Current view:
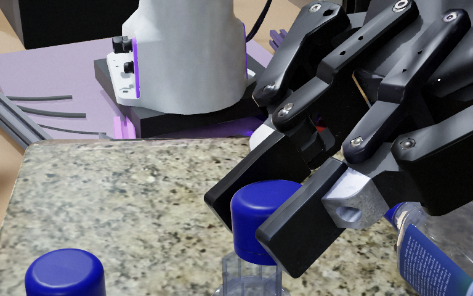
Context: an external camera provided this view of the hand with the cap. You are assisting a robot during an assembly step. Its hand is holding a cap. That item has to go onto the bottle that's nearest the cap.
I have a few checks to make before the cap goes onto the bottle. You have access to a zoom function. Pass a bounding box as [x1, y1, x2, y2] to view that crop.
[200, 126, 370, 296]
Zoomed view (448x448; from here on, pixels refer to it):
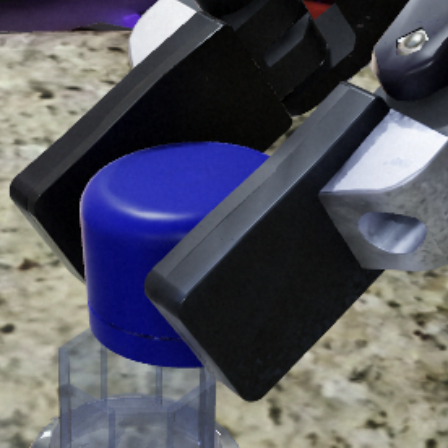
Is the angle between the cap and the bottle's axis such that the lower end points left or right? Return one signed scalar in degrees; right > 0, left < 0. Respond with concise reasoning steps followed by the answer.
Lower end at (197, 315)
20 mm back along its center line: (188, 180)
If it were straight, that would be at (202, 190)
The difference has a component of 13.8 px left
At about 7.65 px/mm, that's 13.8 / 7.65 = 1.8 mm
Its upper end leans asin(1.8 / 20) = 5° that way, so its lower end points right
=> +5
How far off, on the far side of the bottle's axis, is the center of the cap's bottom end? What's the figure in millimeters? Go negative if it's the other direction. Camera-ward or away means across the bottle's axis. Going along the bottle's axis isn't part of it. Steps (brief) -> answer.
Lower end at (197, 315), bottle at (136, 363)
Gap along the axis ≈ 17.7 mm
Pushed straight on, it lands at (193, 419)
Its miss has a component of 53.7 px toward the camera
Scale that way ≈ 4.41 px/mm
Offset = 53.7 / 4.41 = 12.2 mm
=> -12.2
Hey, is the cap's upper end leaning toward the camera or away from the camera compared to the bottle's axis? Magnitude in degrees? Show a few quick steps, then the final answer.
Lower end at (197, 315)
20 mm back along its center line: (188, 180)
If it were straight, that would be at (202, 190)
The difference has a component of 12.1 px away from the camera
At about 4.12 px/mm, that's 12.1 / 4.12 = 2.9 mm
Its upper end leans asin(2.9 / 20) = 8° that way, so its lower end points toward the camera
=> away, 8 degrees
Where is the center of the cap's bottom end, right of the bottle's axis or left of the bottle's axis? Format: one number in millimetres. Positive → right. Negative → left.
+8.2
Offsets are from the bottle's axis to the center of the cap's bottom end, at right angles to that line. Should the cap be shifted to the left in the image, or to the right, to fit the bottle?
It should be shifted to the left.
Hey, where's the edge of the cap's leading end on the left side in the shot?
(89, 321)
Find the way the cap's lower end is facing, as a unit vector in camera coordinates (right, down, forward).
[0.08, 0.93, 0.35]
